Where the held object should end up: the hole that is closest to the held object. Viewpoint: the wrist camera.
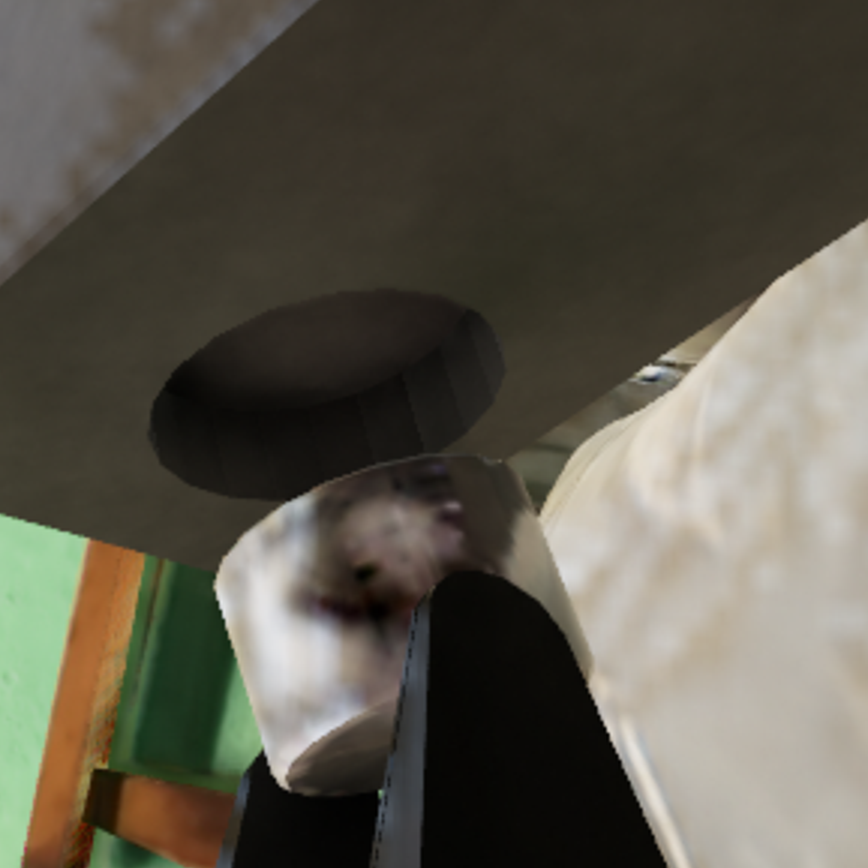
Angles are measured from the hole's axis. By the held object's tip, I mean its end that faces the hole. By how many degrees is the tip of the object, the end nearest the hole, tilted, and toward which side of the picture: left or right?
5° to the left
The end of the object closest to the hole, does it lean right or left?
It leans left.
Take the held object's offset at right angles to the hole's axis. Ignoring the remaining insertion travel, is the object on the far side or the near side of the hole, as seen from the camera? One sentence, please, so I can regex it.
It is on the near side.
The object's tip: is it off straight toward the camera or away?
Toward, by 6°.
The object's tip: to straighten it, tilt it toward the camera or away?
Away, by 6°.
